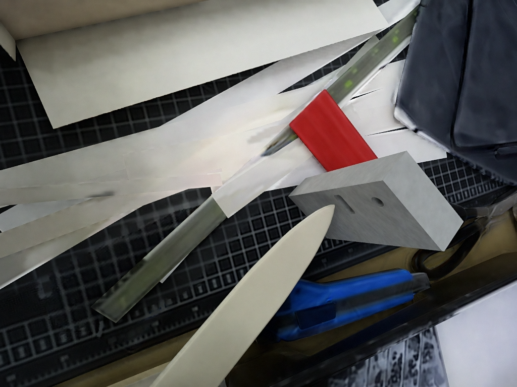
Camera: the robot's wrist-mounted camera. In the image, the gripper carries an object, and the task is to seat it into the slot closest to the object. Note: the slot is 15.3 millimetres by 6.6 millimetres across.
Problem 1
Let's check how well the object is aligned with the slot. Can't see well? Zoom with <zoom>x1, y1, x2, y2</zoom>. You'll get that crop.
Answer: <zoom>260, 160, 370, 270</zoom>
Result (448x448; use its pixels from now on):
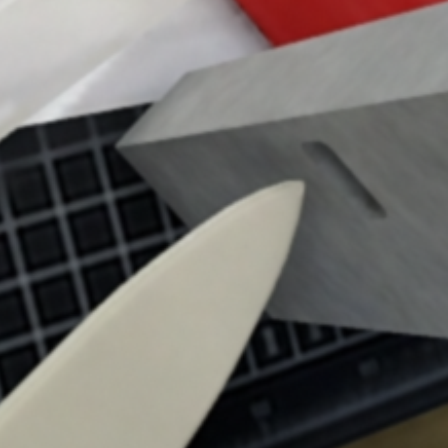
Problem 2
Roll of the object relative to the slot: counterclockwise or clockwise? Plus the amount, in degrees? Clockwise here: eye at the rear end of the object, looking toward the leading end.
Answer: counterclockwise, 1.9°
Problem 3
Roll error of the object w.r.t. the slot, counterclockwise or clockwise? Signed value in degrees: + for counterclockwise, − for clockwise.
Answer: 1.9
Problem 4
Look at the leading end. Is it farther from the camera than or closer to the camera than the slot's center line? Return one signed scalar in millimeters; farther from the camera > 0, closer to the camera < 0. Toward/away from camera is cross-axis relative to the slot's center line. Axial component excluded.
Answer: 3.5
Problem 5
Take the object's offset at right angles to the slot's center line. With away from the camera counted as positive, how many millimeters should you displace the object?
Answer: -3.5 mm
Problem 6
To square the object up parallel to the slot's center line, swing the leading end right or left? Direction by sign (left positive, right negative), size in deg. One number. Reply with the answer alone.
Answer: -0.7
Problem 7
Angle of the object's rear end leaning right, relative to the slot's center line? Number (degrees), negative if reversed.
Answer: 0.7
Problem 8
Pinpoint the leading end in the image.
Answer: (298, 181)
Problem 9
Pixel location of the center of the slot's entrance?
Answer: (344, 180)
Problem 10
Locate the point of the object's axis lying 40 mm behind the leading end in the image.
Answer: (125, 392)
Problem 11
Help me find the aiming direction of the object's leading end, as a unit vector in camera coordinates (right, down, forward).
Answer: [0.65, -0.69, 0.31]
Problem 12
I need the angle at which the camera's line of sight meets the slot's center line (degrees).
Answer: 64.5°
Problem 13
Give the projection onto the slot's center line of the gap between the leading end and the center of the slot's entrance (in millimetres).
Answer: 2.9 mm
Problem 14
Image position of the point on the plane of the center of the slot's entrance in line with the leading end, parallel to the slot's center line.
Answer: (310, 167)
